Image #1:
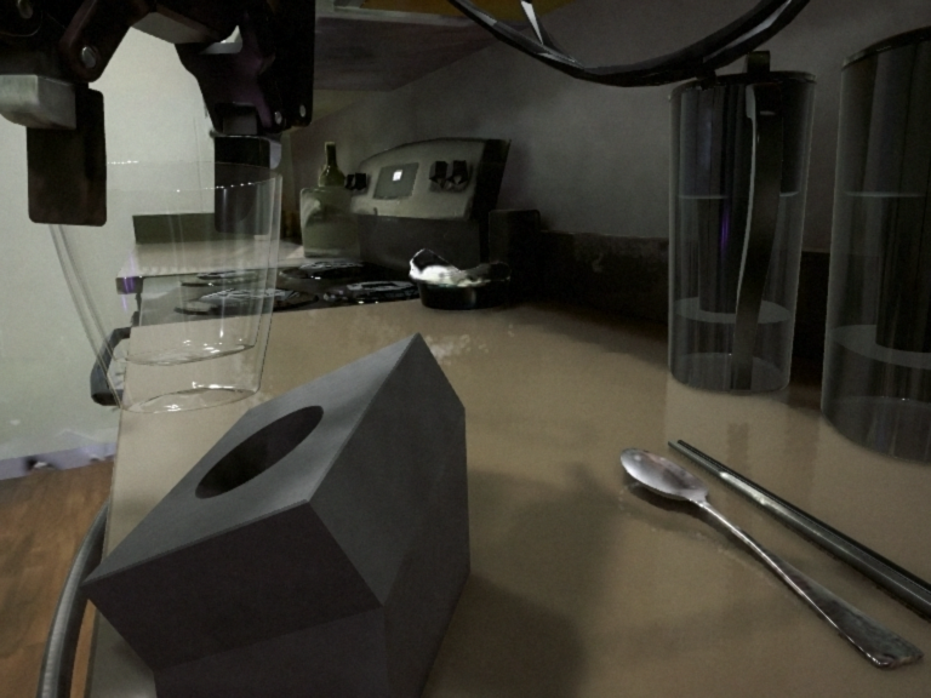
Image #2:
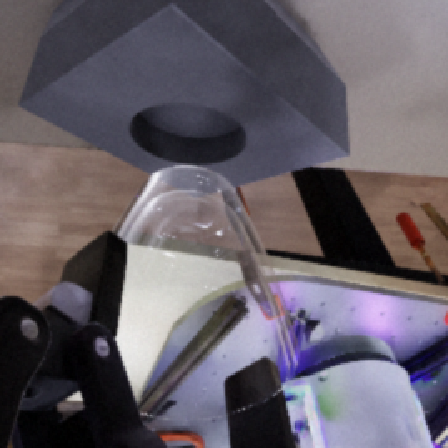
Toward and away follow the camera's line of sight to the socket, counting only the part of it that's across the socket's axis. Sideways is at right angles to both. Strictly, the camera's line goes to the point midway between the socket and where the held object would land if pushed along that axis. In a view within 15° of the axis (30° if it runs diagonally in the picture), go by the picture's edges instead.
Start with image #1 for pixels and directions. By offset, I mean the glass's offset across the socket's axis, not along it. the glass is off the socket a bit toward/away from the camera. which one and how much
toward, 3.1 mm
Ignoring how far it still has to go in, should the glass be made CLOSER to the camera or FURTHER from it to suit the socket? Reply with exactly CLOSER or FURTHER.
FURTHER
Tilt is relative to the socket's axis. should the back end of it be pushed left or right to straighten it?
left
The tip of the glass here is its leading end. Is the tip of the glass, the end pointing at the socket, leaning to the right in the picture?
No
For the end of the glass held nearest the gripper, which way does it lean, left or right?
right
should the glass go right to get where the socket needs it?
yes
